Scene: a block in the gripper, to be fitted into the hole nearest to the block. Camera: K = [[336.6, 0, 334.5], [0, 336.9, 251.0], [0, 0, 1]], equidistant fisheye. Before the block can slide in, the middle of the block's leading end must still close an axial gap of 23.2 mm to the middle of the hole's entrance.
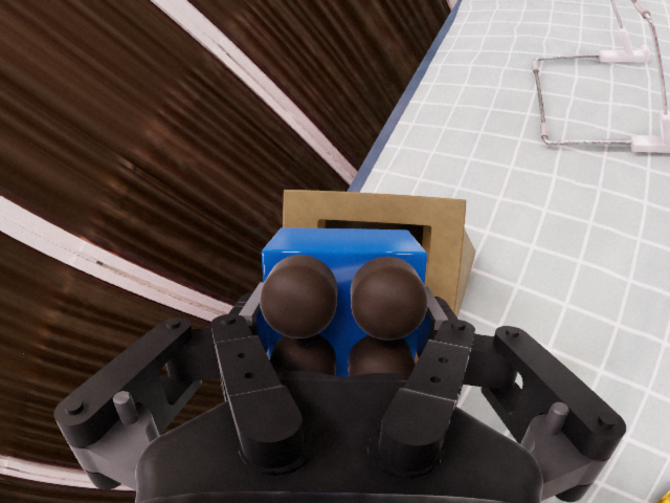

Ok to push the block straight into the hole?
No. Swing the block's tail end 5° left and 6° up in the image, pivoting on its leading end. Shift the block 13.7 mm right. Then guide it straight in.

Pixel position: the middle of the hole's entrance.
(371, 278)

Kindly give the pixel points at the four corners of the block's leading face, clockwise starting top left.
(279, 227), (409, 229), (399, 342), (284, 340)

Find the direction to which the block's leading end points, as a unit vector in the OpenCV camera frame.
[0.03, -0.28, 0.96]

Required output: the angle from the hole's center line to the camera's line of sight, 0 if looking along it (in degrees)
14°

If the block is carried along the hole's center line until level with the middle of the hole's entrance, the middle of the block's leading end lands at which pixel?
(347, 277)

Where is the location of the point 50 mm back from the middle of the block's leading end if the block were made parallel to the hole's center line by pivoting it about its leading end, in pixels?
(330, 328)
